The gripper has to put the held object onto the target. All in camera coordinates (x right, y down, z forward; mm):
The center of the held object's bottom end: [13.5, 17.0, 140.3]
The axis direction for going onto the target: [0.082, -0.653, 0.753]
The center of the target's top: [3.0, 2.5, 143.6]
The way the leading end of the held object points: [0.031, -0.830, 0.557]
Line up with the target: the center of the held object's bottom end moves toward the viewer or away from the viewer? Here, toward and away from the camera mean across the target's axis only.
Toward
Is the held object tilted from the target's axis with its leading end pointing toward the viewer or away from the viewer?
Toward
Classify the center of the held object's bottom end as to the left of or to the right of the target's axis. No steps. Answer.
Right
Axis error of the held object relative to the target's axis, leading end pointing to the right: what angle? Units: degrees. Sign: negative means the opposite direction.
-3
